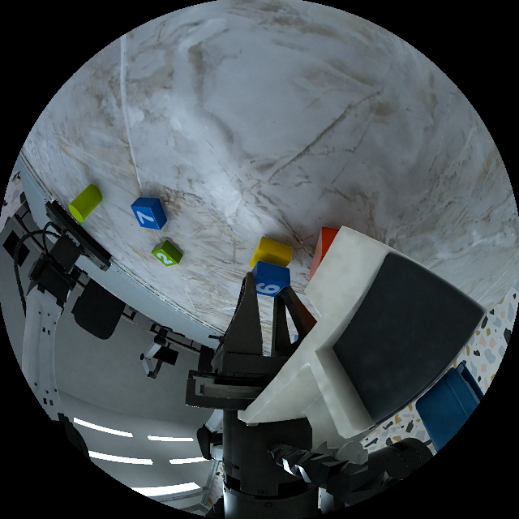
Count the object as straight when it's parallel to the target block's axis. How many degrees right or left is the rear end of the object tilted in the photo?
10° right.

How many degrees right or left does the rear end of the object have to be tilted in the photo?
10° left.

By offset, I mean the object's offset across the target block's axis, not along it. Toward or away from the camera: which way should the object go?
Toward the camera
